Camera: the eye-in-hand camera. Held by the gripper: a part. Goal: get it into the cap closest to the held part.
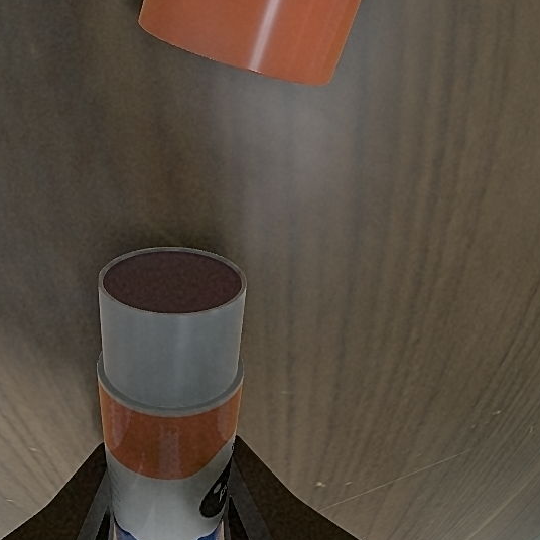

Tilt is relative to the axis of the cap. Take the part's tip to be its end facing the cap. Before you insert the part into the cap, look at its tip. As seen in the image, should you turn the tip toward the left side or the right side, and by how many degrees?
The right side, 15 degrees
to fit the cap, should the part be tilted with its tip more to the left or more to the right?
right
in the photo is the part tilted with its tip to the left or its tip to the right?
left
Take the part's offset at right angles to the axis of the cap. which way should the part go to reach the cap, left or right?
left
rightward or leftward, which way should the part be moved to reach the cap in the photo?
leftward
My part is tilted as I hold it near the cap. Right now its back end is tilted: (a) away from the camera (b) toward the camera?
b
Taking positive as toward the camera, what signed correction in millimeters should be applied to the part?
-5.7 mm
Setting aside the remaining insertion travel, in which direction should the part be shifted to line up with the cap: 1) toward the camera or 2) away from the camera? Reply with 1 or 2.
2
